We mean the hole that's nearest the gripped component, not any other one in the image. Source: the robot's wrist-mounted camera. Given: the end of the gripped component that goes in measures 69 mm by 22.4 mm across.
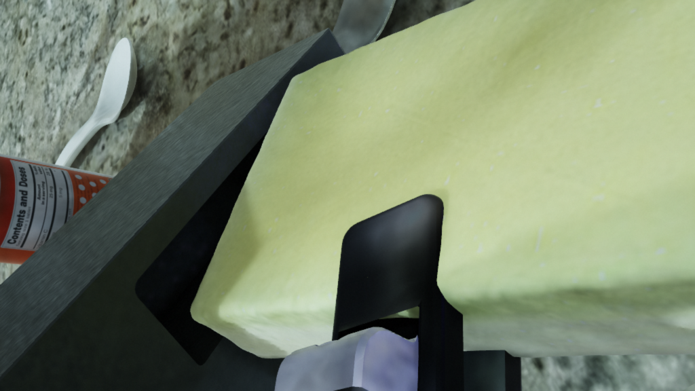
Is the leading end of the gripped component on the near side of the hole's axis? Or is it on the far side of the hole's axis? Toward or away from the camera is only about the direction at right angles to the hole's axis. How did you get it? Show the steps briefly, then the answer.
Leading end at (273, 209), hole at (248, 225)
Gap along the axis ≈ 13.5 mm
Pushed straight in, it lands at (237, 218)
Its miss has a component of 9.3 px to the near side
Scale that way ≈ 2.97 px/mm
Offset = 9.3 / 2.97 = 3.1 mm
Answer: Near side
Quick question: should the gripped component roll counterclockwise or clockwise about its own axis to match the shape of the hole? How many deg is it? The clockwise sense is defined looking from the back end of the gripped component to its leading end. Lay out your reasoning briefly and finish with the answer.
Across its leading end, its midline runs from (220, 337) to (316, 102)
Matched to the hole, that would run from (188, 310) to (339, 129)
So it's rolled about 17° counterclockwise
Answer: Clockwise, 17 degrees
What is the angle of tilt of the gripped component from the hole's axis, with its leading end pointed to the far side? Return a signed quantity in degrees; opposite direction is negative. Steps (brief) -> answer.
Leading end at (273, 209)
50 mm back along its center line: (436, 171)
If it were straight, that would be at (444, 162)
The difference has a component of 8.8 px to the near side
At about 2.76 px/mm, that's 8.8 / 2.76 = 3.2 mm
Its back end leans asin(3.2 / 50) = 4° that way, so its leading end points to the far side
Answer: +4
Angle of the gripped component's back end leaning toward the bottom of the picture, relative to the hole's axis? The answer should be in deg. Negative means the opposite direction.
+2
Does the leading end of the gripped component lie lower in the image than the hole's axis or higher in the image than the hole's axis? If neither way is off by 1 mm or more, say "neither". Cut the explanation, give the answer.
Higher
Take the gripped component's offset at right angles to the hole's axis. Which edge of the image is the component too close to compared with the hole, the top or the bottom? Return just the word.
top
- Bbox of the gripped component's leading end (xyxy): [182, 76, 343, 358]
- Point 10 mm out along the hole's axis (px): (274, 218)
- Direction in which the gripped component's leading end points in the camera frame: [-0.71, 0.16, 0.69]
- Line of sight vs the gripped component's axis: 40 degrees
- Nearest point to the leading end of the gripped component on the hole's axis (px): (284, 215)
